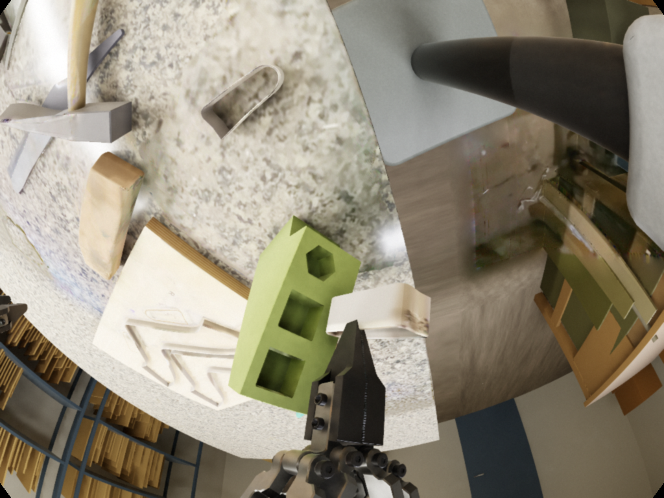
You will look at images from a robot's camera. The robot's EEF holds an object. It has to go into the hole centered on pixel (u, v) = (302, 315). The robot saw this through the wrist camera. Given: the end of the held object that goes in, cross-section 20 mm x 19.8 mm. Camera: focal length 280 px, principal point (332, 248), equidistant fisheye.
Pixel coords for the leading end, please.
(333, 319)
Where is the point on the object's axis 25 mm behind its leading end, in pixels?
(365, 316)
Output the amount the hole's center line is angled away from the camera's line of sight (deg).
29
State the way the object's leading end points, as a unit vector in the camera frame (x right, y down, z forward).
[-0.66, 0.23, 0.72]
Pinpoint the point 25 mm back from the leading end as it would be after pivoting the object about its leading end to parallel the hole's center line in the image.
(361, 316)
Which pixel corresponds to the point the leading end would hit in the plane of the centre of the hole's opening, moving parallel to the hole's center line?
(325, 319)
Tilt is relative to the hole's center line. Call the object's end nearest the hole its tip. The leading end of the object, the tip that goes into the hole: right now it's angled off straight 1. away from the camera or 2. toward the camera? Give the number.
2
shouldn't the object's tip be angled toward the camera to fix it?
no
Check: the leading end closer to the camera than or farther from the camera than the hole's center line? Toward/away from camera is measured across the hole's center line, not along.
farther
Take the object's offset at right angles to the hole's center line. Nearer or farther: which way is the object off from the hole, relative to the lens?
Farther
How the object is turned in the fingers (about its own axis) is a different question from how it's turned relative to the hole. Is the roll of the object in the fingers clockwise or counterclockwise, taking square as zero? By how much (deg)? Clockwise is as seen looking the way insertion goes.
8° counterclockwise
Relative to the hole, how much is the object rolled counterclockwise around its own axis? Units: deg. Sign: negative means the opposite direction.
7
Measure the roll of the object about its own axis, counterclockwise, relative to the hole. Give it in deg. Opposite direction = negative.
7
